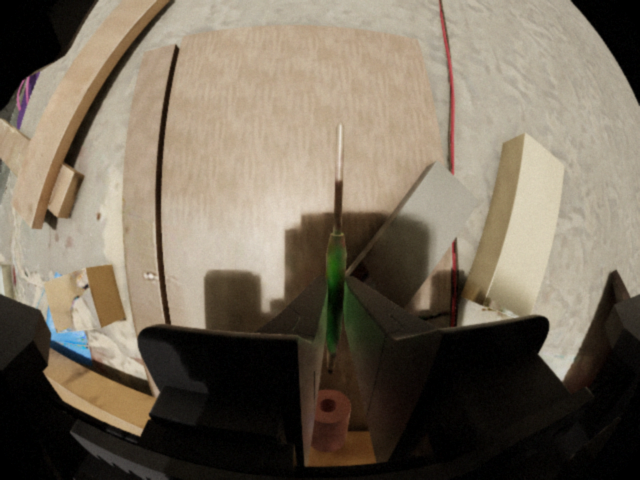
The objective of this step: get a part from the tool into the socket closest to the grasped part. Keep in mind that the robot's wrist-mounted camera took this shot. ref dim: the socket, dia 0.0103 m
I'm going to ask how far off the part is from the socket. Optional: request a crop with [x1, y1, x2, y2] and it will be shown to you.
[280, 330, 400, 450]
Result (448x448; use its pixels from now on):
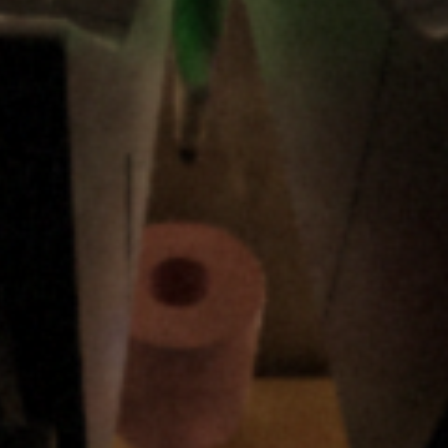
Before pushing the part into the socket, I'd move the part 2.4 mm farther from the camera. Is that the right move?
Yes. It's already straight, so go ahead.
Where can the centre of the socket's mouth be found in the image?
(179, 282)
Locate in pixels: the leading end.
(188, 158)
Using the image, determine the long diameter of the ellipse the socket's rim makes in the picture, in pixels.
66 px
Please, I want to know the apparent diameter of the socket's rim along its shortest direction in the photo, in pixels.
50 px
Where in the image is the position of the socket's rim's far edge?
(181, 257)
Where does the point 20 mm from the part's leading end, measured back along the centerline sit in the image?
(195, 43)
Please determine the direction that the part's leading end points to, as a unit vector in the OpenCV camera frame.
[-0.02, 0.96, 0.27]
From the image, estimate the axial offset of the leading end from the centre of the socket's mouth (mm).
31.8 mm
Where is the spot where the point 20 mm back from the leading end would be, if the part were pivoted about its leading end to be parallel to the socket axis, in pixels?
(193, 46)
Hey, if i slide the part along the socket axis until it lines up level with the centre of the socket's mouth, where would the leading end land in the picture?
(181, 293)
